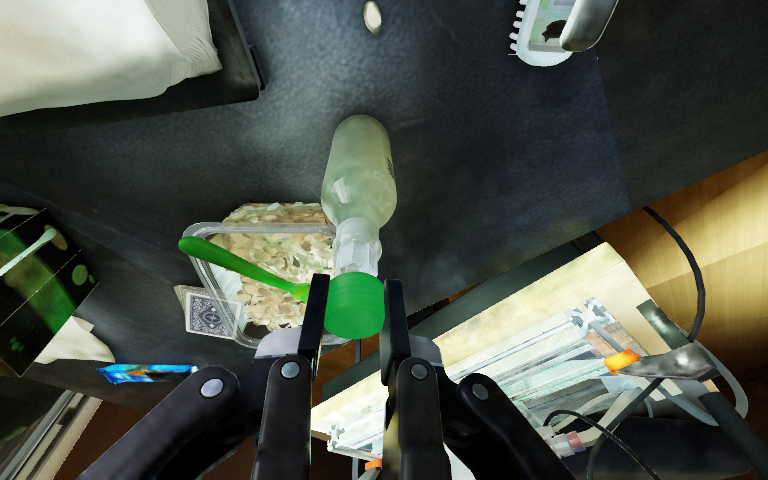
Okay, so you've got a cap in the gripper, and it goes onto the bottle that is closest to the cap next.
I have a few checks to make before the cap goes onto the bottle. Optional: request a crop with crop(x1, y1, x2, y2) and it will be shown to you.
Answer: crop(300, 250, 430, 380)
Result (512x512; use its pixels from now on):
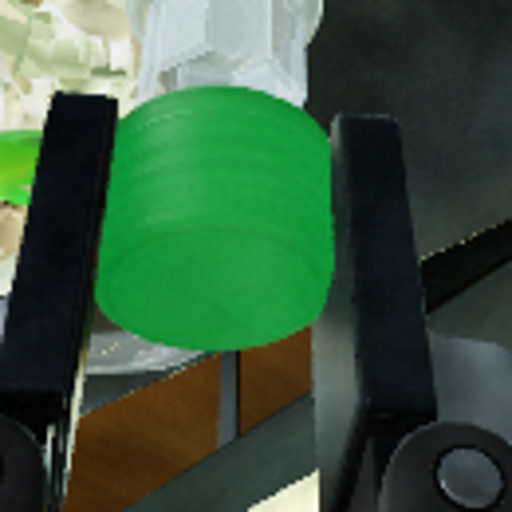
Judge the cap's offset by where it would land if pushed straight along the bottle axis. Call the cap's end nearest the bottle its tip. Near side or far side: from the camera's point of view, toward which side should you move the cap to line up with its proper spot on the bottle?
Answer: Far side
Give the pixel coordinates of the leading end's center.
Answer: (217, 151)
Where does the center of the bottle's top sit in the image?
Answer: (220, 104)
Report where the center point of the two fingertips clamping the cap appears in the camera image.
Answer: (219, 172)
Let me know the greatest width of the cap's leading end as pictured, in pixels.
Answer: 226
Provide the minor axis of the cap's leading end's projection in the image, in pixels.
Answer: 143
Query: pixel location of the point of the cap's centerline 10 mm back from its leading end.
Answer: (215, 226)
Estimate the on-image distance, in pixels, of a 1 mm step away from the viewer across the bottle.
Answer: 5.8
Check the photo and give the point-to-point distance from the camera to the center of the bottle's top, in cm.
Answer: 14.1 cm
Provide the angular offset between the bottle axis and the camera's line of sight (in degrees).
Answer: 47
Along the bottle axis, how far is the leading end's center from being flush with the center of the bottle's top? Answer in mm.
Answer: 9 mm
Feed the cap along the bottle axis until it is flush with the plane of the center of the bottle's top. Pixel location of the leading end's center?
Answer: (220, 94)
